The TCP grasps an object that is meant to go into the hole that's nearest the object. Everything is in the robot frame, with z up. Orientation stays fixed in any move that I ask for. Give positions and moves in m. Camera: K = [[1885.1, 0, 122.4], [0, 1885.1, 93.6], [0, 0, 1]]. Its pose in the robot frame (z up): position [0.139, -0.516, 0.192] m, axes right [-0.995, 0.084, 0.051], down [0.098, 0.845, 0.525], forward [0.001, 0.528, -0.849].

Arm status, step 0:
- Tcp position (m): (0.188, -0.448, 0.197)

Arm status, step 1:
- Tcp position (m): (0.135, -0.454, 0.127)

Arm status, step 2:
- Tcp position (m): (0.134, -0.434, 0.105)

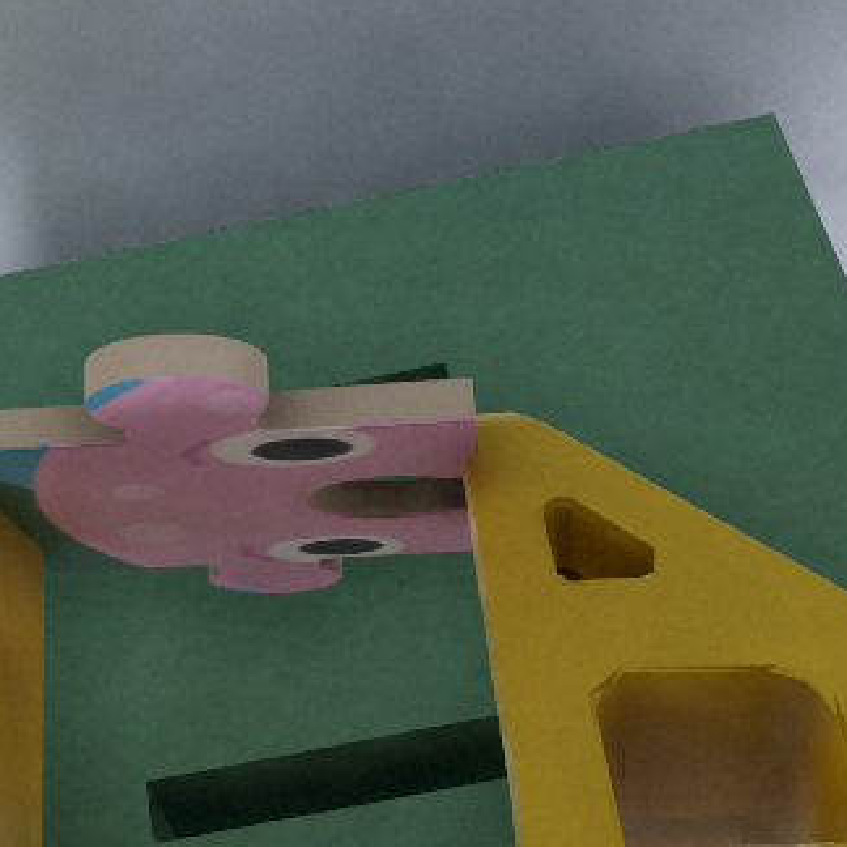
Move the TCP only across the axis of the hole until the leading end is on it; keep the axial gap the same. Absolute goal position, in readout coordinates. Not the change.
(0.133, -0.432, 0.111)

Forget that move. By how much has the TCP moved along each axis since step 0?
(-0.054, 0.014, -0.092)
